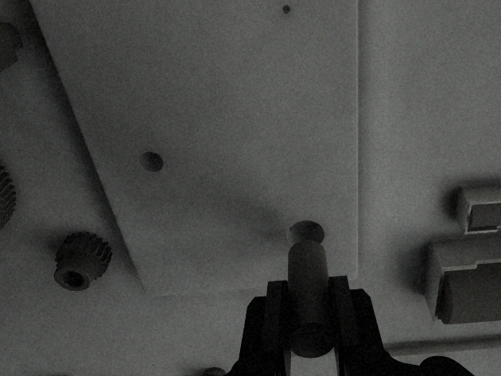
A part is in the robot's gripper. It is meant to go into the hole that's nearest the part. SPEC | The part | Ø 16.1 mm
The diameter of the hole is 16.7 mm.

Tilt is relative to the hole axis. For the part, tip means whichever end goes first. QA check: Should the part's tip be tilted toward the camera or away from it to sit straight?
The tip should be tilted 6.2° toward the camera.
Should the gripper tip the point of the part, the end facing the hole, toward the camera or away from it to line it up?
Toward the camera
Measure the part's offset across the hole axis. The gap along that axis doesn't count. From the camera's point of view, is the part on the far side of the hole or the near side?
The near side
